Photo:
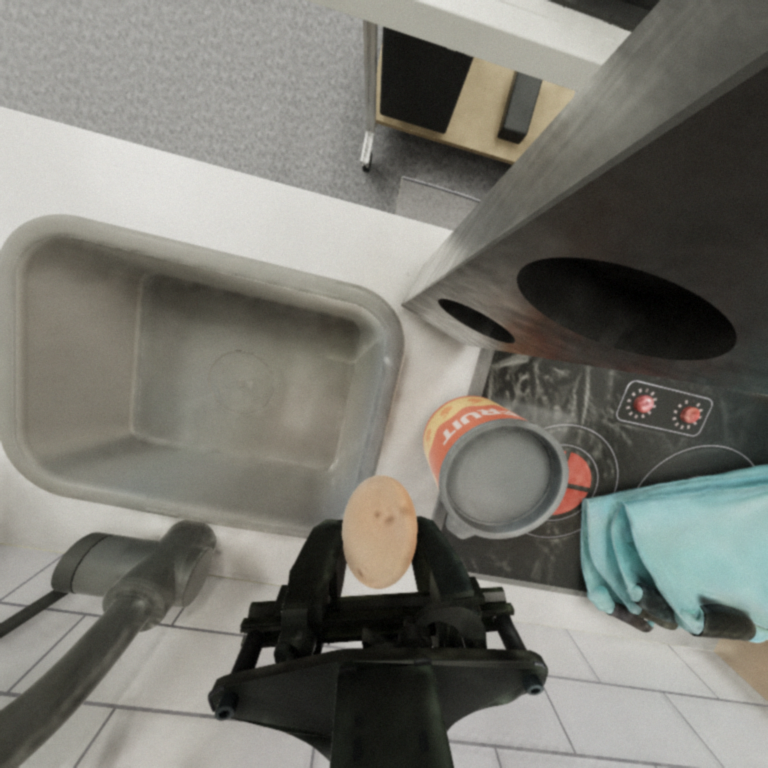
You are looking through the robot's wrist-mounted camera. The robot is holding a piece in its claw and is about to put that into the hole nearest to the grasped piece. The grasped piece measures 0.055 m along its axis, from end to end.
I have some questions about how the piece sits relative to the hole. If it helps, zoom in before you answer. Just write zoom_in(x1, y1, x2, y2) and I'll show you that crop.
zoom_in(210, 220, 630, 640)
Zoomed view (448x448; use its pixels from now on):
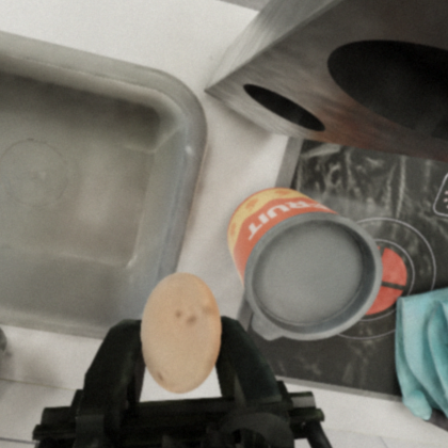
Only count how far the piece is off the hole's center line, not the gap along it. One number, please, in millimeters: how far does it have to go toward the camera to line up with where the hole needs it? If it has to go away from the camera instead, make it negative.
+12.4 mm
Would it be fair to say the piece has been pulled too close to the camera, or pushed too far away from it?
pushed
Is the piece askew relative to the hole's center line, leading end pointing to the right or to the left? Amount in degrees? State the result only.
Left, 27°
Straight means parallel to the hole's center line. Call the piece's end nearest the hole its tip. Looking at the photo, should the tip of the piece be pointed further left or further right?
It should be pointed further right.
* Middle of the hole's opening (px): x=282, y=108
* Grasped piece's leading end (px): x=183, y=275
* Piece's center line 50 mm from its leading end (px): x=179, y=374
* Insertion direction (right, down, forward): [0.50, -0.85, -0.14]
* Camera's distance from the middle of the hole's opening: 11.5 cm
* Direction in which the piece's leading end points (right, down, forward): [0.04, -0.99, -0.15]
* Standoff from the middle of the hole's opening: 81.0 mm
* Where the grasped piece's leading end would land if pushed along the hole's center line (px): x=281, y=115
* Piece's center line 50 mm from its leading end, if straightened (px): x=130, y=360
